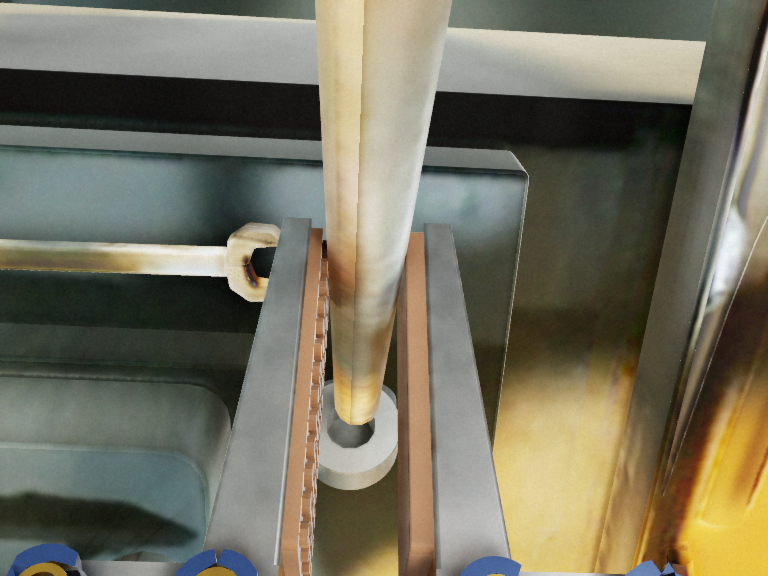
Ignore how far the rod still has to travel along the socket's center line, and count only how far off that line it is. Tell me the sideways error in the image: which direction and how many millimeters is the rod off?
Right, 2 mm
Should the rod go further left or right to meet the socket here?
left
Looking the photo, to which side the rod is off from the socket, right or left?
Right
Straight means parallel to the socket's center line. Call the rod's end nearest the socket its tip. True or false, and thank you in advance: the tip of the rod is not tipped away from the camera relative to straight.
False
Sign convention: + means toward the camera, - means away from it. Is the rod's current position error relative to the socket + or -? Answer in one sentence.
The error is -.
